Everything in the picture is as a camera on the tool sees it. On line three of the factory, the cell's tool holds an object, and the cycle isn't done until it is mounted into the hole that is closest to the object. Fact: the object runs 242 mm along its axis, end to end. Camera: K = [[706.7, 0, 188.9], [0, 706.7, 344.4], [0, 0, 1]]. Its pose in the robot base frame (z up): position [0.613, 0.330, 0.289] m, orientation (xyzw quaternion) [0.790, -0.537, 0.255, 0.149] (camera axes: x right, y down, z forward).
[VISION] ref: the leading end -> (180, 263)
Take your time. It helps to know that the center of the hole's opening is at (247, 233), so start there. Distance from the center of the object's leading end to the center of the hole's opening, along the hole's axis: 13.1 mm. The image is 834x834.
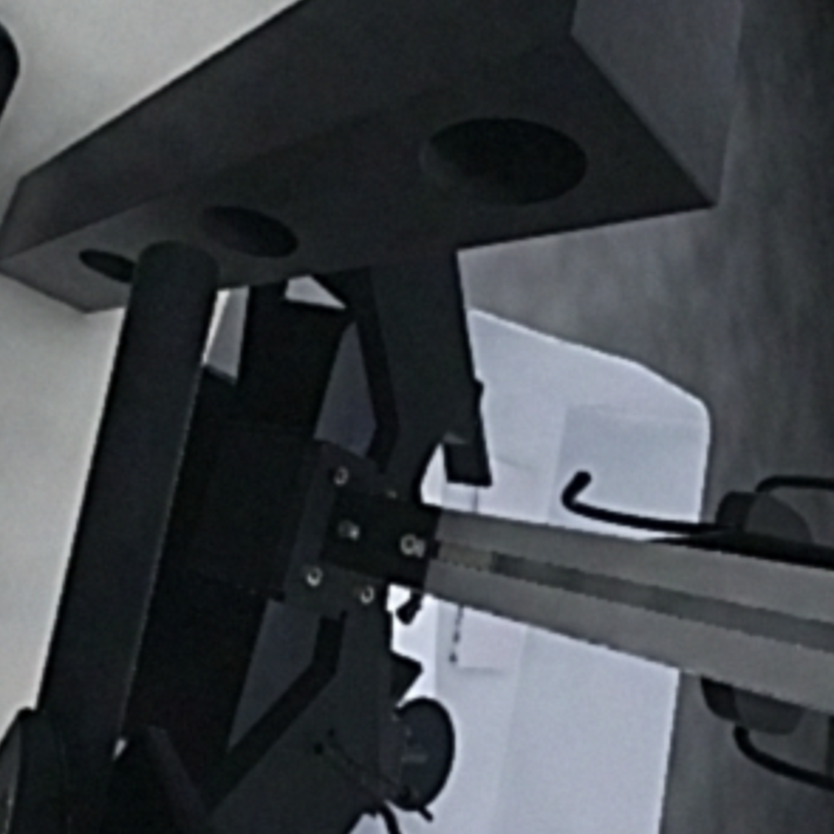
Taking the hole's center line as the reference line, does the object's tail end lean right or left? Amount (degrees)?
Right, 5 deg

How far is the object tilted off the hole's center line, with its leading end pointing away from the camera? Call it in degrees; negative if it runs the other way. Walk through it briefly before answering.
If it were straight, the object would be seen about 70° from end-on
It's seen about 56° from end-on
Its tail end leans 70 - 56 = 14° towards the camera, so its leading end points away from the camera
So: 14

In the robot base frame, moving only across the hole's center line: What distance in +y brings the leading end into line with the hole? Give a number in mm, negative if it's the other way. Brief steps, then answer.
Move right ≈ 14.2 mm, along [0.00, -0.86, 0.52]
Move away from the camera ≈ -1.2 mm, along [0.00, -0.52, -0.86]
y: 14.2 × -0.86 + -1.2 × -0.52 = -11.6 mm
So: -11.6

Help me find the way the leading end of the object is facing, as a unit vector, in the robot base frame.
[0.97, -0.05, -0.25]

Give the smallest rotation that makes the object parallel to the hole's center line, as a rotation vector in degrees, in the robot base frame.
[0, -15, 3]

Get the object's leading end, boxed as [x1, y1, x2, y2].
[139, 236, 222, 287]

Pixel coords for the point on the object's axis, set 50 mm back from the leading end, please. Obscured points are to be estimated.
(139, 442)

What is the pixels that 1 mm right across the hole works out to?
3.8

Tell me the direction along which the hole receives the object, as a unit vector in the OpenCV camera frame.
[0.29, -0.92, 0.24]

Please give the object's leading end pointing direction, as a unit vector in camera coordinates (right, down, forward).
[0.18, -0.86, 0.47]

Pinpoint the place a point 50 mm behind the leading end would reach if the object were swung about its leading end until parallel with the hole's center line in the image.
(119, 448)

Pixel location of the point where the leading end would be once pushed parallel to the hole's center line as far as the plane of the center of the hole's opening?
(195, 218)

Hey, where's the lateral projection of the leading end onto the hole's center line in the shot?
(233, 278)
